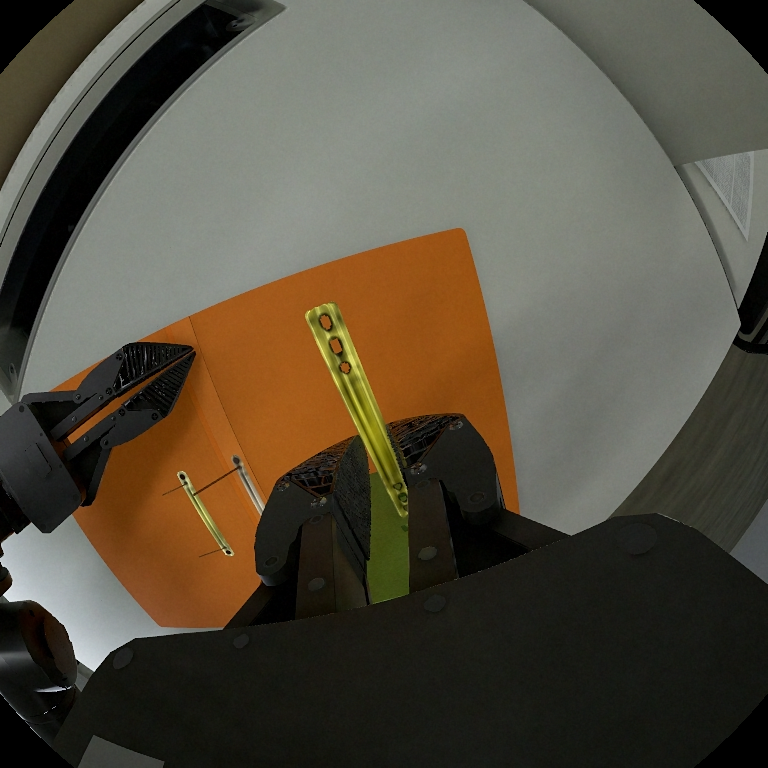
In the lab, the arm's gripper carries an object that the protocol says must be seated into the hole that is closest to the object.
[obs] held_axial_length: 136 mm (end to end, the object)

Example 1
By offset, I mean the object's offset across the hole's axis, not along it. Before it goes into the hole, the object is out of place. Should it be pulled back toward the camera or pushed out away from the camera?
Pulled back
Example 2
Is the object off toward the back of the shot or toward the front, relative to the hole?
Toward the back
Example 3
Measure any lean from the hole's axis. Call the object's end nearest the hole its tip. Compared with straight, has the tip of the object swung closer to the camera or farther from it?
farther
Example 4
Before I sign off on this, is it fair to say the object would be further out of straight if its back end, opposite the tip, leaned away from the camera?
No
